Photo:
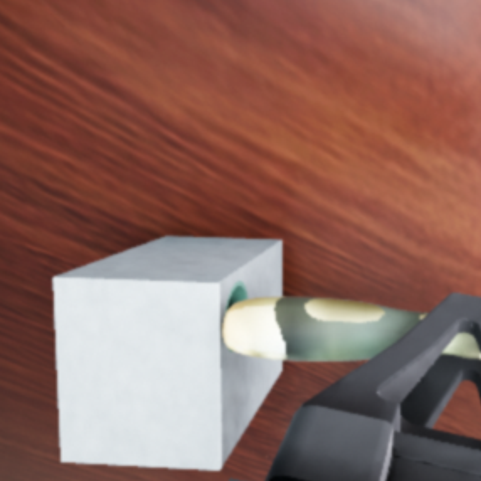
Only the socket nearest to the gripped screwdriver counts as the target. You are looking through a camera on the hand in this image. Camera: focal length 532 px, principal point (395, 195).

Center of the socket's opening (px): (237, 316)
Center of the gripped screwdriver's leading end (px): (226, 325)
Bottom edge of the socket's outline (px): (233, 347)
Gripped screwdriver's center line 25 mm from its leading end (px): (300, 328)
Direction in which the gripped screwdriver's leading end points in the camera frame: [-1.00, -0.02, 0.04]
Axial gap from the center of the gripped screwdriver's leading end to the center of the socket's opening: 1 mm
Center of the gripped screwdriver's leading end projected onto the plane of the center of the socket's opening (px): (223, 325)

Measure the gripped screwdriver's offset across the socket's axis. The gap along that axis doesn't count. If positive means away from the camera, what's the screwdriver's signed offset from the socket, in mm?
-13 mm

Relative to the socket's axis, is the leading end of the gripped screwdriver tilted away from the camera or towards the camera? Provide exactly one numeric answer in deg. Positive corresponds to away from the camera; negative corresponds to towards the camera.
-1
